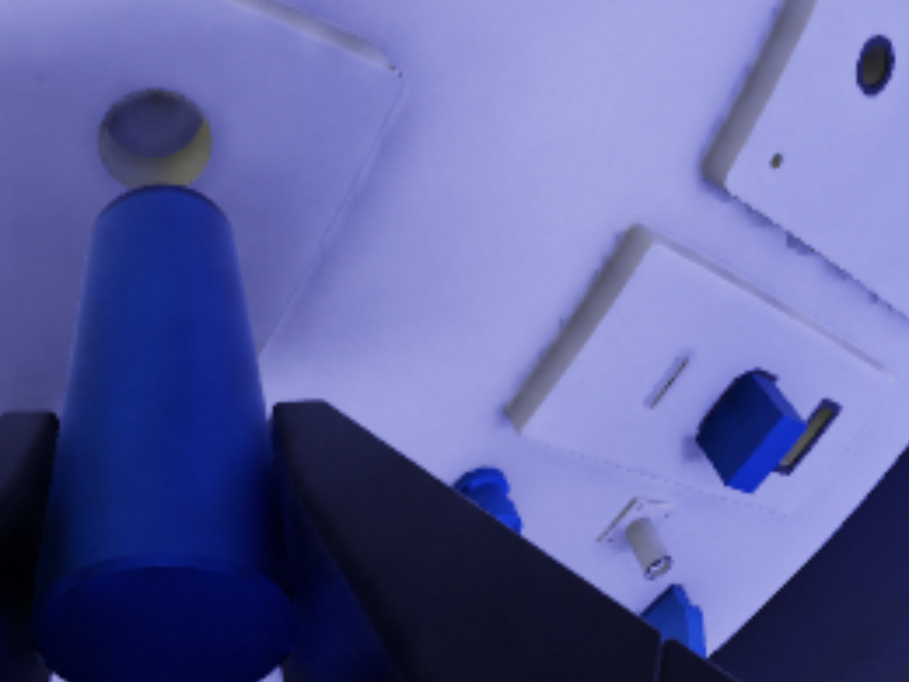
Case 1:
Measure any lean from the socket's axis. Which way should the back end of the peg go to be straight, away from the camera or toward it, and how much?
Away from the camera, 2 degrees.

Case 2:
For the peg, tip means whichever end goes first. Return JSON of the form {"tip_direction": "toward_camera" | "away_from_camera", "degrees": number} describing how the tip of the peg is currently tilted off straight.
{"tip_direction": "away_from_camera", "degrees": 2}

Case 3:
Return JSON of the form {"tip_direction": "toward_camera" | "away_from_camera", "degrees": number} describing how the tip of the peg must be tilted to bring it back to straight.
{"tip_direction": "toward_camera", "degrees": 2}

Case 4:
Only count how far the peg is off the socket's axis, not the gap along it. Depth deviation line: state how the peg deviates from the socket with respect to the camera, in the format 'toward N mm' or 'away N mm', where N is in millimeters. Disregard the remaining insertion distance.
toward 2.5 mm
